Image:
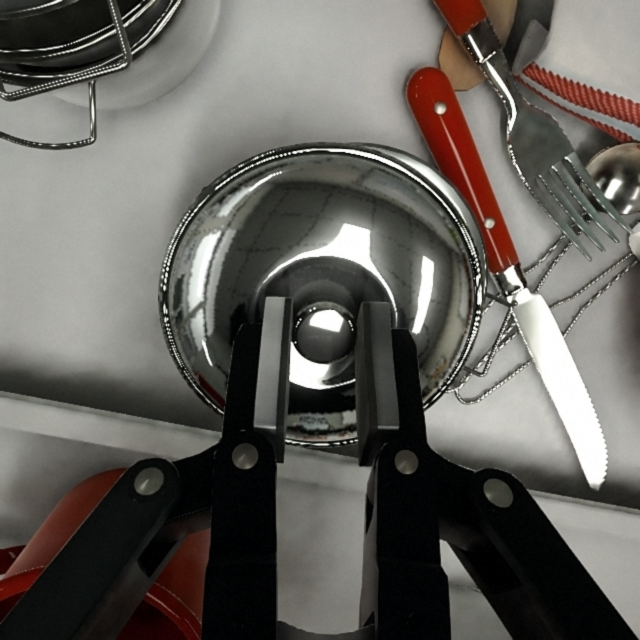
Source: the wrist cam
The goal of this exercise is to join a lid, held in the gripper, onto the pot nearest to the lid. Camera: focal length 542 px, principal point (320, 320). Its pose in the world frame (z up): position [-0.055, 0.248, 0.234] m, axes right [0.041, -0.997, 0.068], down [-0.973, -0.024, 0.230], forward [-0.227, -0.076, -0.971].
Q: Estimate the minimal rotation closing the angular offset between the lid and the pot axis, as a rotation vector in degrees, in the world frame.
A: [2, 9, 0]
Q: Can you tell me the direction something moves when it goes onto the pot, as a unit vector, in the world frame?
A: [0.00, 0.00, -1.00]
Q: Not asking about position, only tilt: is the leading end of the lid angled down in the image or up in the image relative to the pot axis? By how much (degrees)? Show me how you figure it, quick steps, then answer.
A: Leading end at (322, 310)
10 mm back along its center line: (323, 323)
If it were straight, that would be at (324, 317)
The difference has a component of 5.5 px down in the image
At about 3.5 px/mm, that's 5.5 / 3.5 = 1.6 mm
Its tail end leans asin(1.6 / 10) = 9° that way, so its leading end points up in the image
=> up, 9 degrees
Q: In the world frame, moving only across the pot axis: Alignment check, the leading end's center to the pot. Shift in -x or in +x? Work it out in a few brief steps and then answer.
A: Move right ≈ 15.1 mm, along [0.04, -1.00, 0.00]
Move down in the image ≈ -0.8 mm, along [-1.00, -0.04, 0.00]
x: 15.1 × 0.04 + -0.8 × -1.0 = 1.4 mm
=> +x
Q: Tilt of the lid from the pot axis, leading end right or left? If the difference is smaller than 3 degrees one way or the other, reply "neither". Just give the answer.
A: neither
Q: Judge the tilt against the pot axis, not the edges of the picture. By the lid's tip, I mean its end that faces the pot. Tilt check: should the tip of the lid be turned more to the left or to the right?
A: left
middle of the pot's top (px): (355, 285)
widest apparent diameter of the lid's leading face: 323 px
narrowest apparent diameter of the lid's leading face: 301 px
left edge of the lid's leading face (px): (159, 310)
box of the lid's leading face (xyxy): [159, 141, 481, 444]
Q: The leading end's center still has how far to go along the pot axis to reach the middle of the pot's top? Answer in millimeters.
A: Unclear when looking along the axis: about 34 to 55 mm. A side view would help.
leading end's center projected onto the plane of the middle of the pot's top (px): (314, 287)
